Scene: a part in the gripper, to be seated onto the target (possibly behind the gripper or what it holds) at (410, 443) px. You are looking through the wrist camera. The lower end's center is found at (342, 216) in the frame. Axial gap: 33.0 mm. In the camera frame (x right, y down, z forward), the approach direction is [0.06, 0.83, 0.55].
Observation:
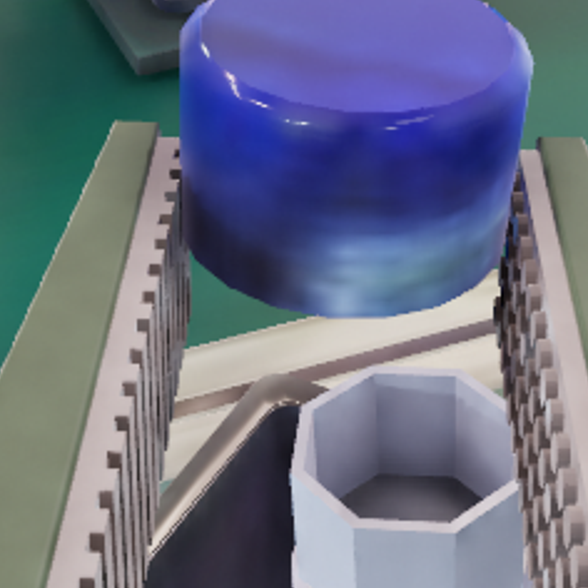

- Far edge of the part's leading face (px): (342, 130)
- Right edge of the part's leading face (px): (506, 225)
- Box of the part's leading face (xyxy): [179, 131, 505, 318]
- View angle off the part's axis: 55°
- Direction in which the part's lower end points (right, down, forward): [-0.05, 0.84, 0.55]
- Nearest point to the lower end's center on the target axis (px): (406, 212)
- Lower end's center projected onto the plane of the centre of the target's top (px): (352, 446)
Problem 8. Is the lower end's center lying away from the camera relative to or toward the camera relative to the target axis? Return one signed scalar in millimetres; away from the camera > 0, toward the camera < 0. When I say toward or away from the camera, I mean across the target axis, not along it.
-0.3
